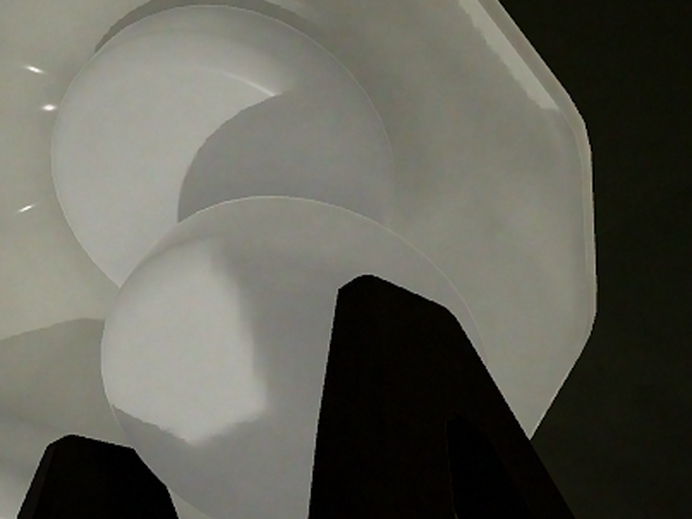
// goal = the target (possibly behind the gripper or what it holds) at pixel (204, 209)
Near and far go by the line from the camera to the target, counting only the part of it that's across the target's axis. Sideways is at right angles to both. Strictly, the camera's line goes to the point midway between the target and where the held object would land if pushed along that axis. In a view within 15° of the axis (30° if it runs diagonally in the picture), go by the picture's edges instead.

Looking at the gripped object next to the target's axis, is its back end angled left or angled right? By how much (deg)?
Left, 1 deg

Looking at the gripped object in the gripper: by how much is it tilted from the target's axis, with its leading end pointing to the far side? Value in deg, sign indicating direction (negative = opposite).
1
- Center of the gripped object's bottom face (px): (309, 350)
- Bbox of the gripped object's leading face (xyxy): [142, 190, 488, 486]
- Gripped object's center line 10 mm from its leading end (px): (283, 403)
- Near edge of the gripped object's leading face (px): (390, 221)
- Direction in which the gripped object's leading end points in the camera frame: [0.29, -0.60, 0.74]
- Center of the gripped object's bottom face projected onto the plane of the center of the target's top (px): (339, 285)
